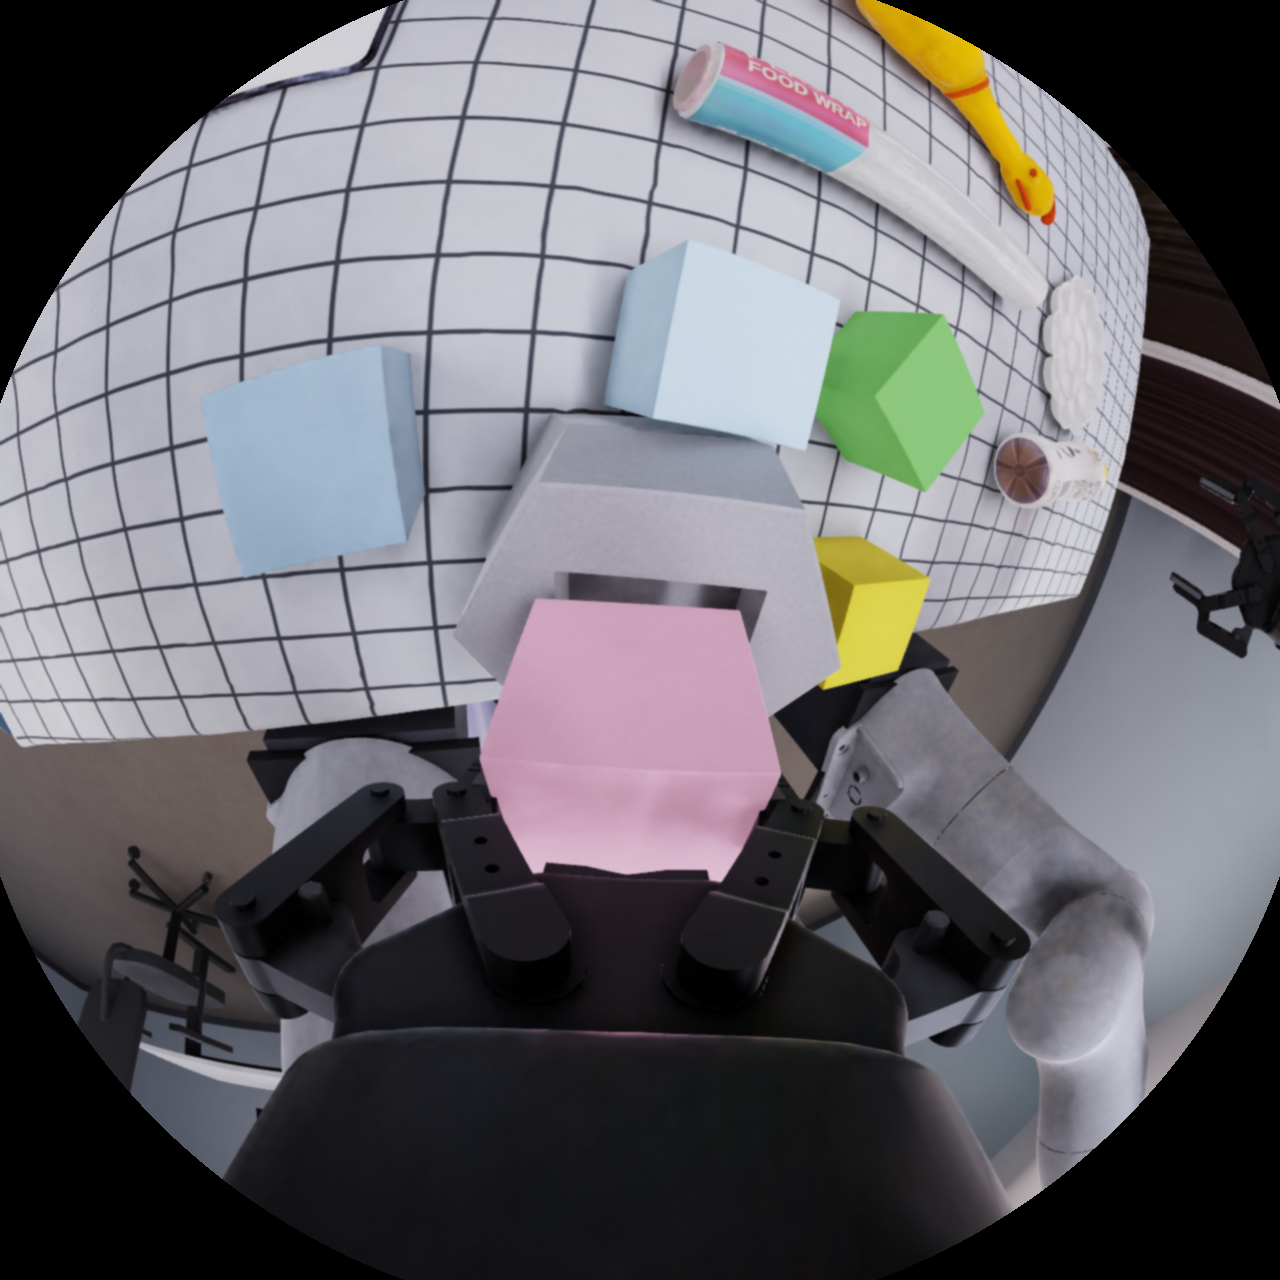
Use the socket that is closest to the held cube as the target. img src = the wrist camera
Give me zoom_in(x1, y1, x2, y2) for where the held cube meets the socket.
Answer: zoom_in(390, 460, 900, 970)
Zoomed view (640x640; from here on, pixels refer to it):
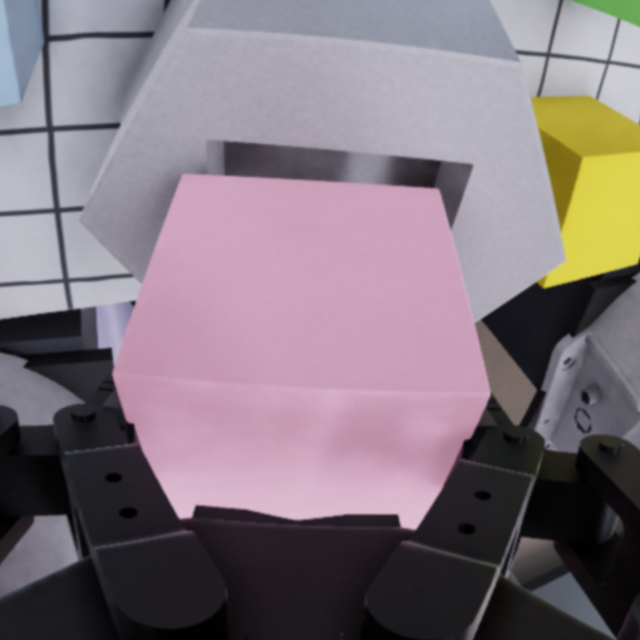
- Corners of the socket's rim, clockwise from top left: x=205, y=139, x=474, y=164, x=417, y=319, x=215, y=303
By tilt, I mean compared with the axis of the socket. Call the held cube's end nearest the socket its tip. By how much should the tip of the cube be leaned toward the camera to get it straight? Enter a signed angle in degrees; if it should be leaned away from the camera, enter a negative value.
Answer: 9°
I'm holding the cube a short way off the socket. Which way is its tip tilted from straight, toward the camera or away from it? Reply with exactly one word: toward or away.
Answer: away
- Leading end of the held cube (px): x=304, y=277
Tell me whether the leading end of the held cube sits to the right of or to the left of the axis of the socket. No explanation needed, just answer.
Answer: Left
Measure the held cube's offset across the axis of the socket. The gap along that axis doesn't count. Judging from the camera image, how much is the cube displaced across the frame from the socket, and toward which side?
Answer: 7 mm toward the left
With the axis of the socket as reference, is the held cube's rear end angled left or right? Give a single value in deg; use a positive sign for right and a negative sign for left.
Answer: 1
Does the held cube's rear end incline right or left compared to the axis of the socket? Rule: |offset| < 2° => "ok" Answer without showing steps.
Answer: ok
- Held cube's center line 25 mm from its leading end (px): x=301, y=338
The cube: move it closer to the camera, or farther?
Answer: Closer
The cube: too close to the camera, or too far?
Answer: Too far
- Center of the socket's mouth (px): x=328, y=243
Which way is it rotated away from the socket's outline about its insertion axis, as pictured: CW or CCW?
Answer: CCW
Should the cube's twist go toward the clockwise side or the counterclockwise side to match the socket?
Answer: clockwise
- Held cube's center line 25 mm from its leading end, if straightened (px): x=300, y=347
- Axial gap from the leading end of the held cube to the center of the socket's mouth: 10 mm
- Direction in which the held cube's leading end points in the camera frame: [0.02, -0.60, 0.80]
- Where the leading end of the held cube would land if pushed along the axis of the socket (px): x=306, y=253
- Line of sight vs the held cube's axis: 42°
